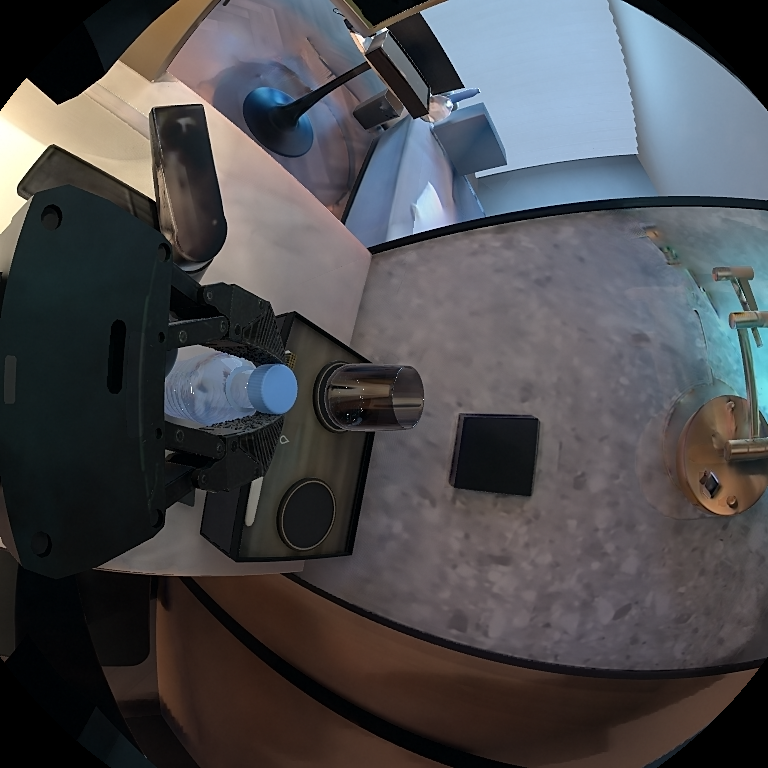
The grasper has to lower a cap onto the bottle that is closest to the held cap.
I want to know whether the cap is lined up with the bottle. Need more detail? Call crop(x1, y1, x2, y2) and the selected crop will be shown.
crop(200, 340, 300, 440)
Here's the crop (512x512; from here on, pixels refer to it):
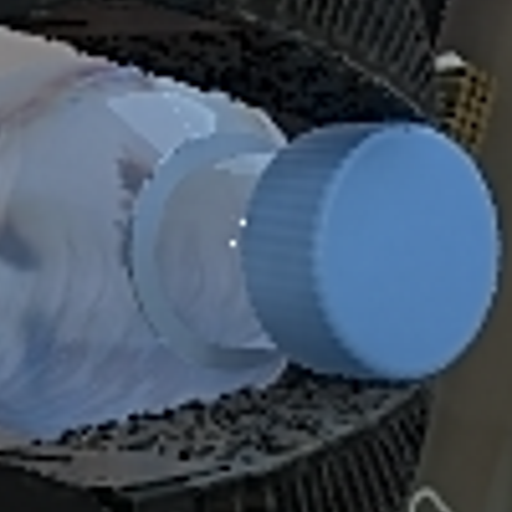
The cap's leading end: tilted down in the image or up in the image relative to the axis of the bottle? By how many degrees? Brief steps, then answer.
Leading end at (338,250)
10 mm back along its center line: (392,251)
If it were straight, that would be at (385,249)
The difference has a component of 1.6 px down in the image
At about 8.54 px/mm, that's 1.6 / 8.54 = 0.2 mm
Its tail end leans asin(0.2 / 10) = 1° that way, so its leading end points up in the image
Final answer: 1° up
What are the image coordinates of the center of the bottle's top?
(274,250)
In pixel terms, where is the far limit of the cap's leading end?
(427,249)
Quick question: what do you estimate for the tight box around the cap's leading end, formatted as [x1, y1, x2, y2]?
[241, 125, 426, 375]
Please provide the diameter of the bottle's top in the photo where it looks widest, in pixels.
198
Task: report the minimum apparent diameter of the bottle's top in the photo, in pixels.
162
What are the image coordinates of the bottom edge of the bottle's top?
(276,350)
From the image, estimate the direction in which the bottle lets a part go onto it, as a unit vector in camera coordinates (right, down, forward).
[-0.82, 0.02, 0.57]
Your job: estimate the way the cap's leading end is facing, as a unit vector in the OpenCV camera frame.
[-0.87, 0.00, 0.49]
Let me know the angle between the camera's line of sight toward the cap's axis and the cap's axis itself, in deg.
40
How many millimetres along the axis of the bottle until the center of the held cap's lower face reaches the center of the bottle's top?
15.2 mm
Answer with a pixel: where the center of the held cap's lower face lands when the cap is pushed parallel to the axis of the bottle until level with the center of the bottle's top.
(272,251)
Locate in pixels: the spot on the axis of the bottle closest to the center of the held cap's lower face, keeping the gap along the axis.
(340,250)
